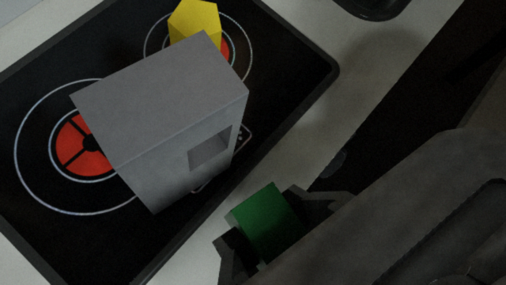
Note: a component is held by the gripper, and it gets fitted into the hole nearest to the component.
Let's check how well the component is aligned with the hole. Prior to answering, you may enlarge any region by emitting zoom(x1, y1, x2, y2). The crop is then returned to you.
zoom(110, 55, 340, 285)
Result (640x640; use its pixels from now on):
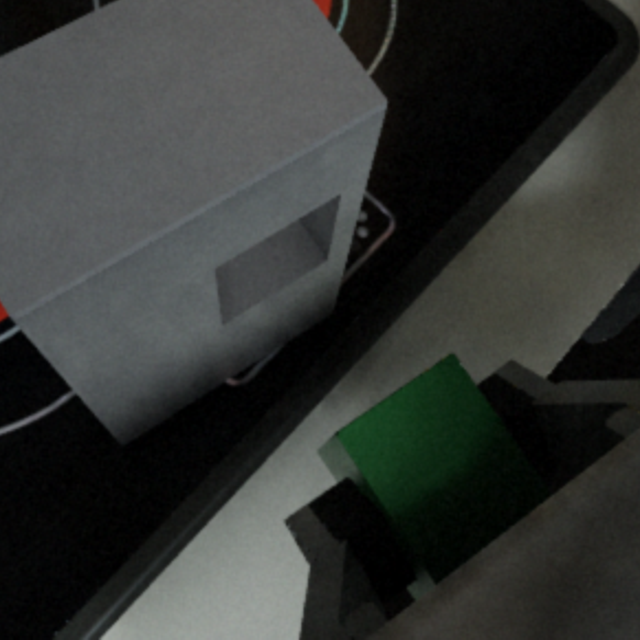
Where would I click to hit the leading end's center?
[379, 404]
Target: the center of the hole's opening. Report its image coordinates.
[277, 264]
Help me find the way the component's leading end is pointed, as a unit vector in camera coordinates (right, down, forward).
[-0.57, -0.81, 0.14]
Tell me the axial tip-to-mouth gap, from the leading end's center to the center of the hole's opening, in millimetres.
34 mm
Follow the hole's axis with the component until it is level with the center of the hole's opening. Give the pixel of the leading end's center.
[285, 266]
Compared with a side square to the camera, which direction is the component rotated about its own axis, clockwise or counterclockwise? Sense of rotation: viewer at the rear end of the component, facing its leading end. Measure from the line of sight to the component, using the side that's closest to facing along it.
clockwise
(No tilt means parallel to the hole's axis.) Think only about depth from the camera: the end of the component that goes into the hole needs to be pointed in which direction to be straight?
Away from the camera
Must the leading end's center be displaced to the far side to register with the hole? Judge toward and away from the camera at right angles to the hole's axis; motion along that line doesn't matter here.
no
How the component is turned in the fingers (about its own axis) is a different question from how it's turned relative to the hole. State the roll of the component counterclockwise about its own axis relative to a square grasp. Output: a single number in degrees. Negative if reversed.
+1
